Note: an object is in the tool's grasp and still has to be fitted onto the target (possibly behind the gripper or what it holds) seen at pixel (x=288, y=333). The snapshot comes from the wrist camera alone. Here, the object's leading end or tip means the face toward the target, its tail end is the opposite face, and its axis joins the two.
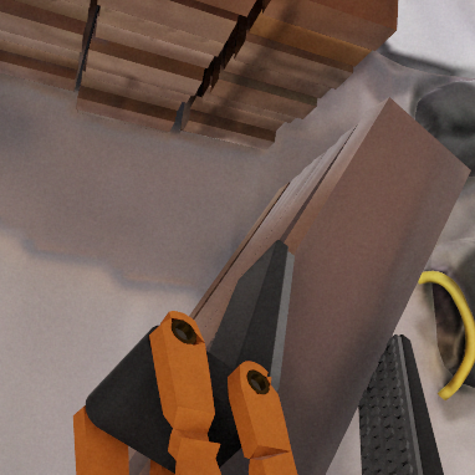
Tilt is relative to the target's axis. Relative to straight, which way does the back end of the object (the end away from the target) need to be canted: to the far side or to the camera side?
Camera side
